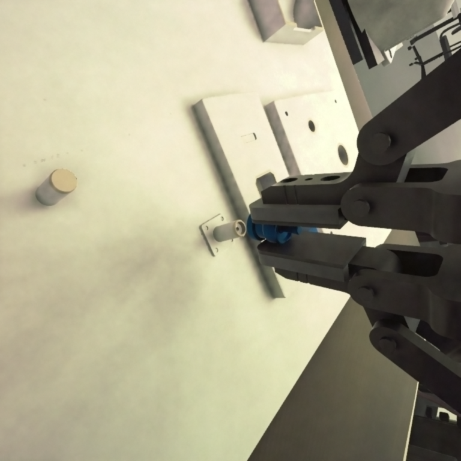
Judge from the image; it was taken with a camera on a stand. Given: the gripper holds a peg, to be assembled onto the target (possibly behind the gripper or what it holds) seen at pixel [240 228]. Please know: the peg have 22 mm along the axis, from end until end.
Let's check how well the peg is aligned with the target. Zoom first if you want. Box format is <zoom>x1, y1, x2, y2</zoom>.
<zoom>220, 160, 320, 260</zoom>
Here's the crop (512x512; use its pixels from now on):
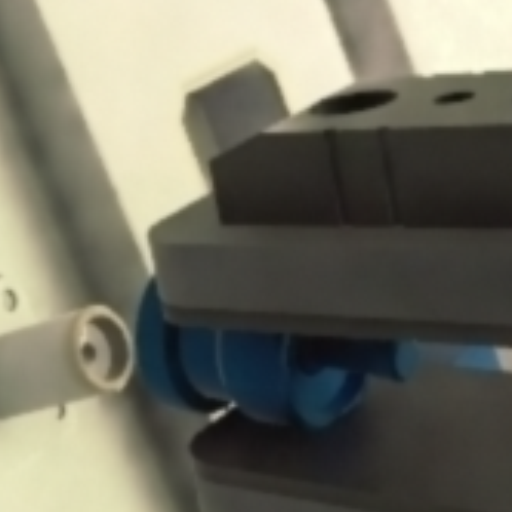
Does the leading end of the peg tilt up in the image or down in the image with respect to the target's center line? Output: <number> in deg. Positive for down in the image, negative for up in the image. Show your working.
Leading end at (185,328)
20 mm back along its center line: (385,354)
If it were straight, that would be at (381,279)
The difference has a component of 73.3 px down in the image
At about 13.06 px/mm, that's 73.3 / 13.06 = 5.6 mm
Its tail end leans asin(5.6 / 20) = 16° that way, so its leading end points up in the image
Final answer: -16
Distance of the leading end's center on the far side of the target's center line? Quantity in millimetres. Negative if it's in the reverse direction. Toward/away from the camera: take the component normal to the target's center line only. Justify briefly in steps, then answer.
Leading end at (185,328), target at (105,349)
Gap along the axis ≈ 11.8 mm
Pushed straight on, it lands at (87,352)
Its miss has a component of 18.5 px toward the camera
Scale that way ≈ 7.44 px/mm
Offset = 18.5 / 7.44 = 2.5 mm
Final answer: -2.5
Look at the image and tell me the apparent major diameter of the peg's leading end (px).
166 px
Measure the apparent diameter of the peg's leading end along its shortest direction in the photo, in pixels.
103 px
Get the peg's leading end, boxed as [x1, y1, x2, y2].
[131, 245, 235, 410]
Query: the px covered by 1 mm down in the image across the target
10.9
